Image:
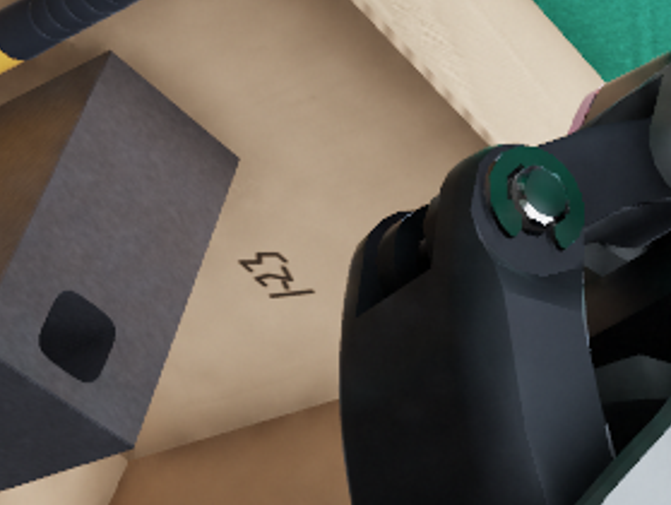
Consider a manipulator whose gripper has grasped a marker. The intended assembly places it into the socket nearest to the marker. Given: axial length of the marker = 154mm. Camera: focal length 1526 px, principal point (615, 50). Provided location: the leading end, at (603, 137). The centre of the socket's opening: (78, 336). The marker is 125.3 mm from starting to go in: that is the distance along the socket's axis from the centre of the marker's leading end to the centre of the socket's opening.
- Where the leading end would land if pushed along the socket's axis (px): (81, 336)

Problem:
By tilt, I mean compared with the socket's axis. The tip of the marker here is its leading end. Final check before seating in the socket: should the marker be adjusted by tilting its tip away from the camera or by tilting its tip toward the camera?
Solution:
It should be adjusted by tilting its tip 27° toward the camera.

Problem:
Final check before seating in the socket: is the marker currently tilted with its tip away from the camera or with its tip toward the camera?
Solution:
It is tilted with its tip 27° away from the camera.
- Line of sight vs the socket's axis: 41 degrees
